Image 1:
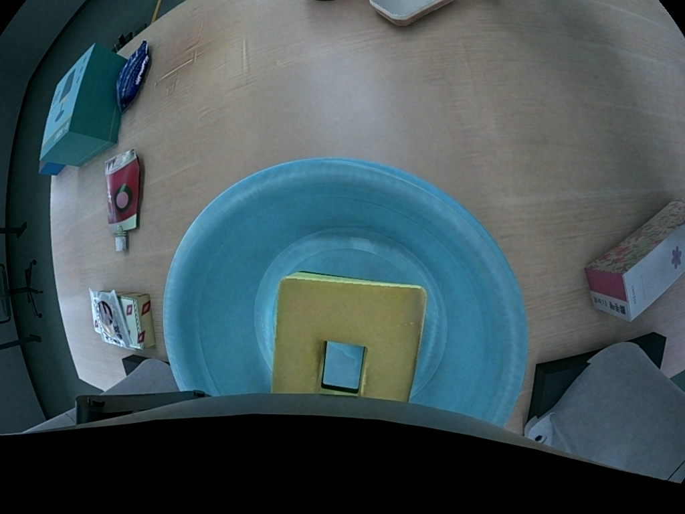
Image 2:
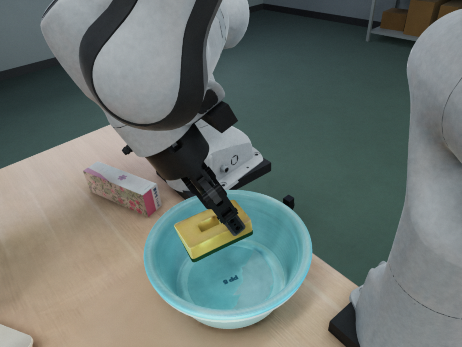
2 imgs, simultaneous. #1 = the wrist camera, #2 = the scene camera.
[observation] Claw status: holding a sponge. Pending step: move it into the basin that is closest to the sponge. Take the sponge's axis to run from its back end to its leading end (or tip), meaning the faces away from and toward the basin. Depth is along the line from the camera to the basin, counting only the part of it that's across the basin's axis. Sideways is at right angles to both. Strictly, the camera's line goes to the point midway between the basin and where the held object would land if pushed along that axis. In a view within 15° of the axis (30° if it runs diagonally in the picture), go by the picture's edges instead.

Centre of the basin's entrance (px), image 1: (317, 367)
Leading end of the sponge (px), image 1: (343, 365)
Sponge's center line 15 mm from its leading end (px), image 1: (341, 375)
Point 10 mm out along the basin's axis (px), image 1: (312, 374)
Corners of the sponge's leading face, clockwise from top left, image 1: (295, 270), (415, 284), (386, 440), (282, 425)
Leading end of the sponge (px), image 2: (216, 236)
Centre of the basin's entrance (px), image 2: (227, 246)
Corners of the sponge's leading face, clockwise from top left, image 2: (179, 238), (235, 212), (254, 234), (193, 263)
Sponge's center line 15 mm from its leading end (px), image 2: (213, 228)
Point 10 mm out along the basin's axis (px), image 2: (227, 241)
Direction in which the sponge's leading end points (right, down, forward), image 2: [0.19, 0.84, 0.51]
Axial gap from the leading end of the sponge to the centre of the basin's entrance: 10 mm
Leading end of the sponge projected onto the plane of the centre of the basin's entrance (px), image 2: (216, 240)
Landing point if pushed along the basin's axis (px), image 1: (347, 357)
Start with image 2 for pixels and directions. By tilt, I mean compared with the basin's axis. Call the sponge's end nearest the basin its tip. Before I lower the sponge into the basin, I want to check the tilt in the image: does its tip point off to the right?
Yes
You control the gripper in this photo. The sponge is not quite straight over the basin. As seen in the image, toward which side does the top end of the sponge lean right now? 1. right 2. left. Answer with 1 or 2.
2
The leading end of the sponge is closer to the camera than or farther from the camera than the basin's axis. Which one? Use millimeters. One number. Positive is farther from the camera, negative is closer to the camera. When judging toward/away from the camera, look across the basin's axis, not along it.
+13
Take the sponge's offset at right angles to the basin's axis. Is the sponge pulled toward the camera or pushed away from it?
pushed
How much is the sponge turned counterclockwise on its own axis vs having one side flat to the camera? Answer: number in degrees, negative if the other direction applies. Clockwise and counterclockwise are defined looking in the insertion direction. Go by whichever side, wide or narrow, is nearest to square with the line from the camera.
+13
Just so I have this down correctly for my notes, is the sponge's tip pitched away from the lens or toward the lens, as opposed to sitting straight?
Toward
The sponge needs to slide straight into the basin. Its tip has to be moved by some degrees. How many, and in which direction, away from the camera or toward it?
6 degrees, away from the camera.
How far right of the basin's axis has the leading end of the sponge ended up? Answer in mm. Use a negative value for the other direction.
-16
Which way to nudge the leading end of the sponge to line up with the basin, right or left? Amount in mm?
16 mm right
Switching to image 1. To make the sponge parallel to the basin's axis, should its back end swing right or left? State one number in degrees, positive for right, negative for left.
-5
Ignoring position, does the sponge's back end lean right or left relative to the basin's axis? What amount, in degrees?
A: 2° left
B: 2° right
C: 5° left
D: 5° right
D
